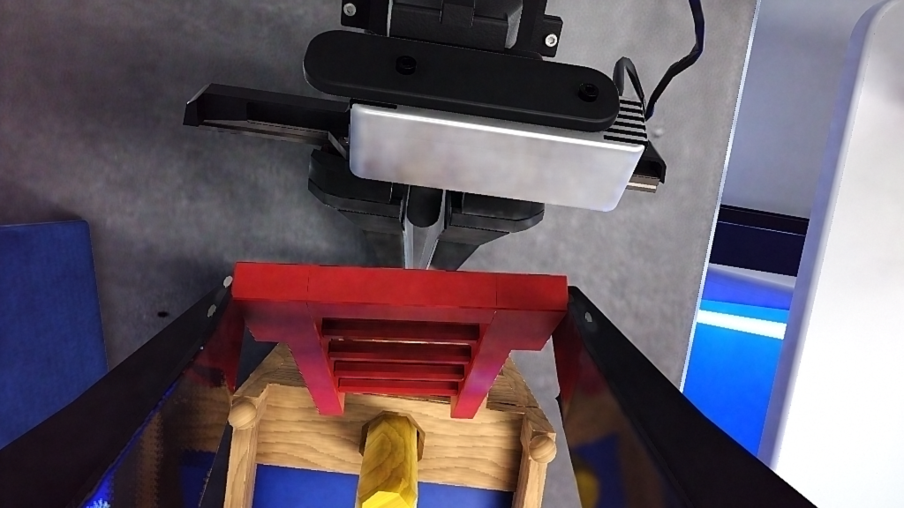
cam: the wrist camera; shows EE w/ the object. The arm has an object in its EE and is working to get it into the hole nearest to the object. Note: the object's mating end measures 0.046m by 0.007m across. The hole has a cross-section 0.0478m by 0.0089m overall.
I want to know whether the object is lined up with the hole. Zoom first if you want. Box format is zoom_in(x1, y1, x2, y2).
zoom_in(240, 208, 540, 508)
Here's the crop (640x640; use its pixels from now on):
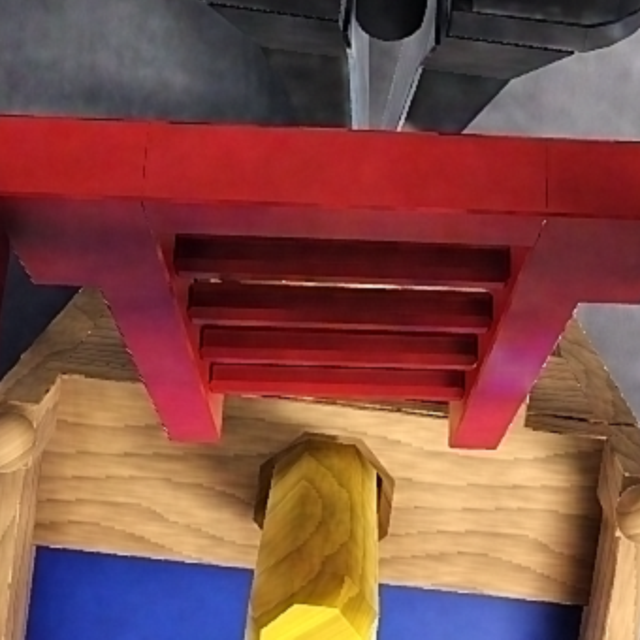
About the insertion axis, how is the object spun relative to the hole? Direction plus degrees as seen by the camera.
CCW 5°
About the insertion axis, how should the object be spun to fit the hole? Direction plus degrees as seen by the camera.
CW 5°
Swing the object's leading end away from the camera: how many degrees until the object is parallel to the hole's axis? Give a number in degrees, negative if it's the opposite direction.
-30
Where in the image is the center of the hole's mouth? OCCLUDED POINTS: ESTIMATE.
(341, 376)
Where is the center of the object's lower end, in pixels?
(335, 428)
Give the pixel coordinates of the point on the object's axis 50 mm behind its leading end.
(340, 335)
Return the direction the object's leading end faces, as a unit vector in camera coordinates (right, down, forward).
[-0.08, 0.42, 0.91]
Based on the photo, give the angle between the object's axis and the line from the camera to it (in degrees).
12°
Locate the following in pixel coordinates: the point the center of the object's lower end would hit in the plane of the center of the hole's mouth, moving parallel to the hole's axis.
(339, 376)
